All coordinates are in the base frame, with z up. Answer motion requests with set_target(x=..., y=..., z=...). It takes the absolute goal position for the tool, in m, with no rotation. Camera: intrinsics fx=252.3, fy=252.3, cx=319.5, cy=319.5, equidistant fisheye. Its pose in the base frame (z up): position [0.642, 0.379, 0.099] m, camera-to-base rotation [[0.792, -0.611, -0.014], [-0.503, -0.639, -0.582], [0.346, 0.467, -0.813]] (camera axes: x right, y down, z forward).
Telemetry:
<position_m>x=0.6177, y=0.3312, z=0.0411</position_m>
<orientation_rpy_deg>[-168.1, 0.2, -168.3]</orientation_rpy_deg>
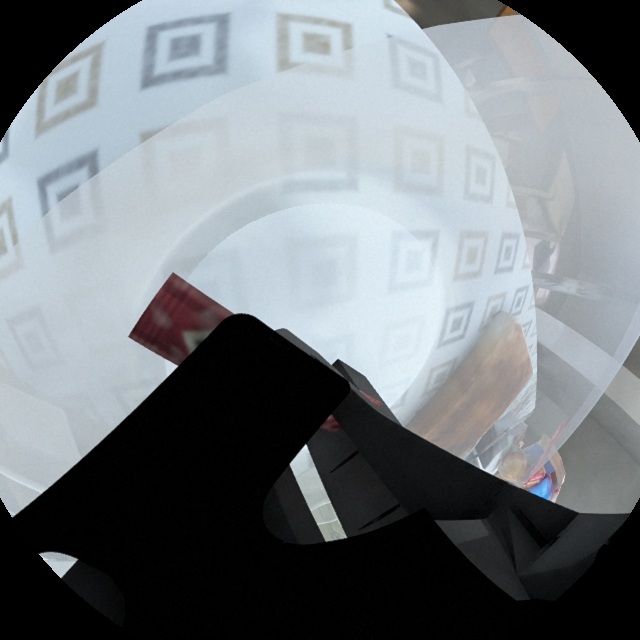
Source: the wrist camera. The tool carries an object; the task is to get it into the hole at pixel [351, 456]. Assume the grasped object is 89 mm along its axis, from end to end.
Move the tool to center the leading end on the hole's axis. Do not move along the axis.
set_target(x=0.6048, y=0.3285, z=0.0509)
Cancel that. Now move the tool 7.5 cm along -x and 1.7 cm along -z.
set_target(x=0.5427, y=0.3312, z=0.0241)
